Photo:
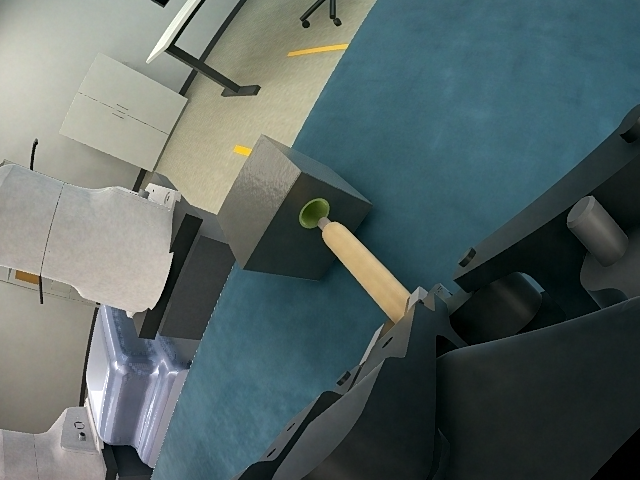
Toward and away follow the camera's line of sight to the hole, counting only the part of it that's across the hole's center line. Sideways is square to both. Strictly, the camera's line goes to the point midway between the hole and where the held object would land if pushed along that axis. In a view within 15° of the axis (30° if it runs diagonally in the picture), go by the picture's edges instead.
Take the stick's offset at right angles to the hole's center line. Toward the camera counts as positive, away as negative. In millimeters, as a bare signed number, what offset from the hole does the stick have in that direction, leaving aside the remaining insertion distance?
-2.4
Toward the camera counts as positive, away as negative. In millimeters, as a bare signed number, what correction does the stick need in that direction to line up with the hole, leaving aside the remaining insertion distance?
2.4
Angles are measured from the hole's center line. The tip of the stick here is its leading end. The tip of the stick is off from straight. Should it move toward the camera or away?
away
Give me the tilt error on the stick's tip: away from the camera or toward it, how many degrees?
Toward the camera, 3.8°
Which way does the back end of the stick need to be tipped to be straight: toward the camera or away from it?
The back end needs to be tipped toward the camera.
